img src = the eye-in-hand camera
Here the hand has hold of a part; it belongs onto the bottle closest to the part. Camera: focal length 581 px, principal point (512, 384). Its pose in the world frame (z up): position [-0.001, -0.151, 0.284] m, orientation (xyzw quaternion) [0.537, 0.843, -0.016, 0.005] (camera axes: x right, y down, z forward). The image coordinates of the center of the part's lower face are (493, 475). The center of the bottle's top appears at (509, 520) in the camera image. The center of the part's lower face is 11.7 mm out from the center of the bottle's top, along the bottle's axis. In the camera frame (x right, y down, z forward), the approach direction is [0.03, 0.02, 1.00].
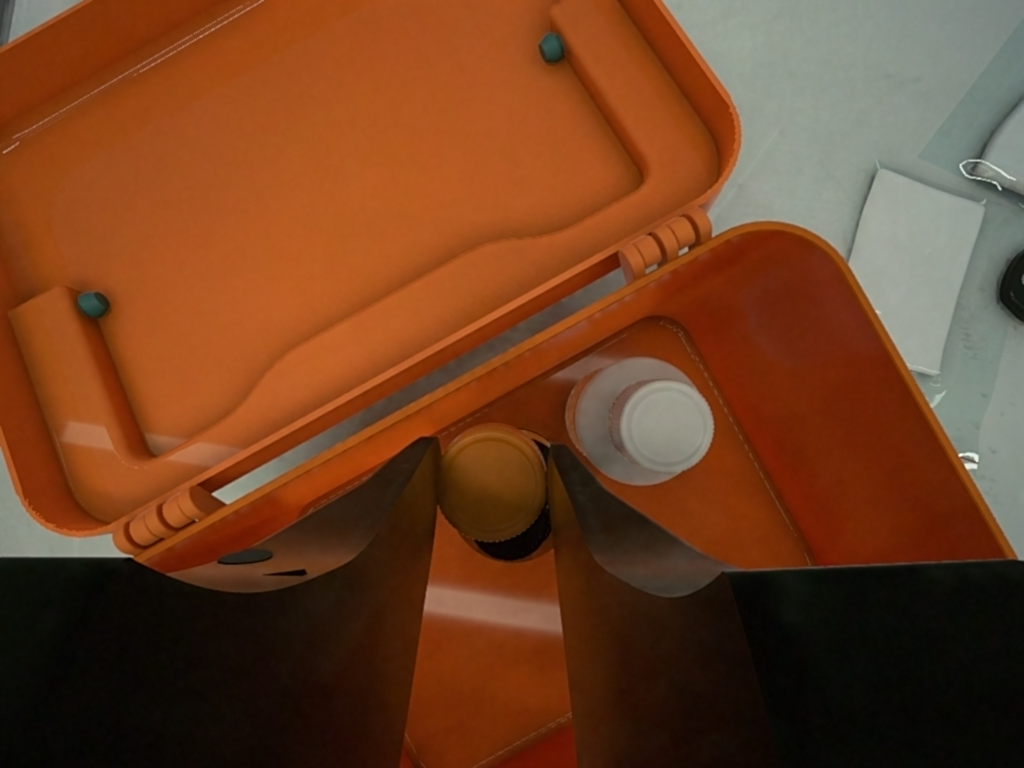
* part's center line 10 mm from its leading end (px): (491, 481)
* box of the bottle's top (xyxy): [468, 479, 549, 560]
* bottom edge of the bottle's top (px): (509, 561)
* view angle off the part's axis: 9°
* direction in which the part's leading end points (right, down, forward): [0.01, 0.01, 1.00]
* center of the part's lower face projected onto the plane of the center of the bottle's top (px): (495, 470)
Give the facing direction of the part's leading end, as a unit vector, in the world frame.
[0.00, -0.02, -1.00]
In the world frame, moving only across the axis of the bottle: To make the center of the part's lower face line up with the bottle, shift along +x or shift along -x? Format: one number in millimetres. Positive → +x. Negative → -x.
11.5
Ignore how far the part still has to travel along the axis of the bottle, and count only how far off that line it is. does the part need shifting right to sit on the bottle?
yes
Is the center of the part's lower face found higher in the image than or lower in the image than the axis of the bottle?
higher
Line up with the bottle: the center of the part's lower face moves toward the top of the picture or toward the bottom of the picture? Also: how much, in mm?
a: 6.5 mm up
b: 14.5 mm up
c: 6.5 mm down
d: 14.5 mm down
d
